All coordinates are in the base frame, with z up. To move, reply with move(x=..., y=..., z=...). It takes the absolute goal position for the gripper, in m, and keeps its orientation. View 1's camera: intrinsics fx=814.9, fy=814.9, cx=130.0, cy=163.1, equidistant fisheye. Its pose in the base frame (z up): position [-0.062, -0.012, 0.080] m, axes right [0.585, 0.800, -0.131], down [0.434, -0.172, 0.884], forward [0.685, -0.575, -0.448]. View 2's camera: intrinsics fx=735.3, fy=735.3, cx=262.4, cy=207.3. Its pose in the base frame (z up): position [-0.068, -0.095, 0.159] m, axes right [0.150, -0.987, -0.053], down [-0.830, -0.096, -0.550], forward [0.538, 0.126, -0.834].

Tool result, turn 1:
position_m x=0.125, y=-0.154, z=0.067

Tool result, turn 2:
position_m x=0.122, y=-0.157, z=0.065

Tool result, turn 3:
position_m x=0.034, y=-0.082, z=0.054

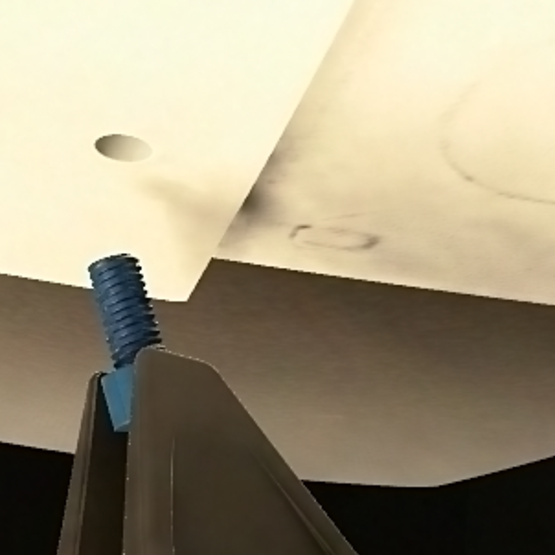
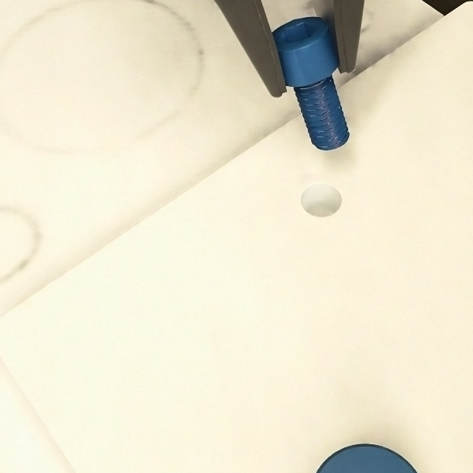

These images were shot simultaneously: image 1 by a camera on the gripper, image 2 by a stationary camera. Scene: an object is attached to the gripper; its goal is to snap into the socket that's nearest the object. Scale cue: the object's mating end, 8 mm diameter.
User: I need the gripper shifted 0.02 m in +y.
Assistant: move(x=0.034, y=-0.062, z=0.054)
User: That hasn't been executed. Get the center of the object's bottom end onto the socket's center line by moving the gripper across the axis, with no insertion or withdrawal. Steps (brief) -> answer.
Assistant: Now at x=0.034, y=-0.082, z=0.054
Move by x=-0.003, y=0.001, z=0.000
x: 0.034 - 0.003 = 0.031
y: -0.082 + 0.001 = -0.081
z: 0.054 + 0.000 = 0.054
Final answer: move(x=0.031, y=-0.081, z=0.054)
